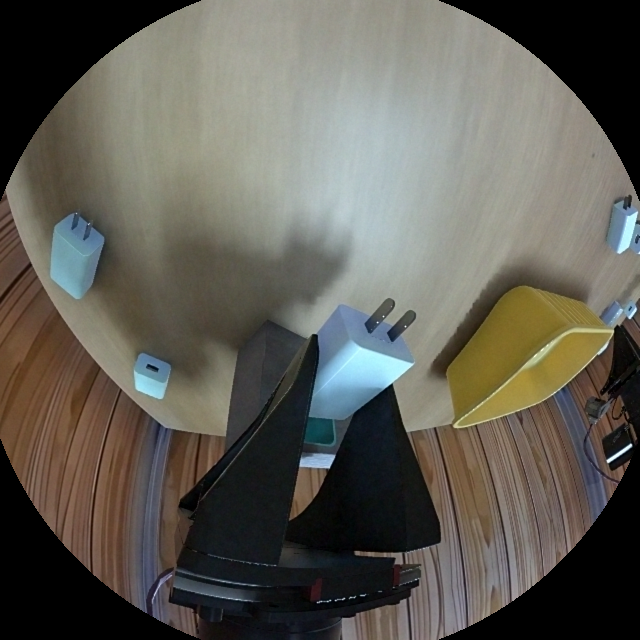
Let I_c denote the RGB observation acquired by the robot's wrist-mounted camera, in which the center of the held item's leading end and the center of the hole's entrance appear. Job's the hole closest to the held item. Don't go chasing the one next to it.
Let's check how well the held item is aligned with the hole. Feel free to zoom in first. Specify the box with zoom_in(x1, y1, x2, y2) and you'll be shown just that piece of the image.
zoom_in(170, 200, 480, 510)
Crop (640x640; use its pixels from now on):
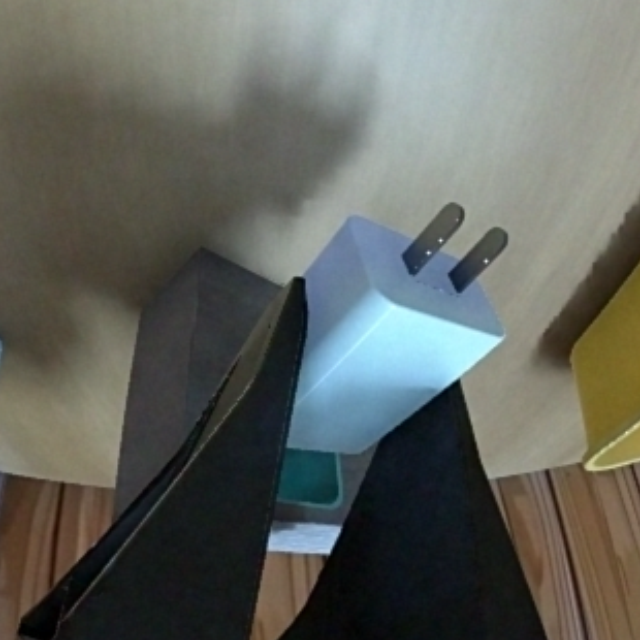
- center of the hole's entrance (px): [284, 452]
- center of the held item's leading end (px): [300, 408]
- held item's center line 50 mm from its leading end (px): [441, 268]
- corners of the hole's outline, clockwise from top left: [225, 390], [332, 423], [340, 506], [223, 488]
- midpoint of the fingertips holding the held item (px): [345, 350]
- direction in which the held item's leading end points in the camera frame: [-0.53, 0.69, 0.50]
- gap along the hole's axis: 25 mm
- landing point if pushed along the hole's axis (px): [240, 439]
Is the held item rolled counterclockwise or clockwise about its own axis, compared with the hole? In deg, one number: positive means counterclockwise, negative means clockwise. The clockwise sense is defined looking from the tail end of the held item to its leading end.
2.6
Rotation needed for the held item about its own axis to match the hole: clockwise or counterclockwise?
clockwise
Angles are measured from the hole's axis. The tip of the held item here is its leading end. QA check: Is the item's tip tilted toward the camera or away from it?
The tip is tilted 3.5° away from the camera.
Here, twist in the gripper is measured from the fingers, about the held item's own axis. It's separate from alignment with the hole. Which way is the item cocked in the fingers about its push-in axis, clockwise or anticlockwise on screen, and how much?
anticlockwise, 13.5°
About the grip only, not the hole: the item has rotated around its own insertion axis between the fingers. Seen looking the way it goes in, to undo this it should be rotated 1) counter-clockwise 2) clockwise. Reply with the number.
2
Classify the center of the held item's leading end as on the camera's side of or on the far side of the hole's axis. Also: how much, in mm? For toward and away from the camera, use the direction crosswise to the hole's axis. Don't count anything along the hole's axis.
camera's side, 13 mm
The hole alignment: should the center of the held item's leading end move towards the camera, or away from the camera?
away
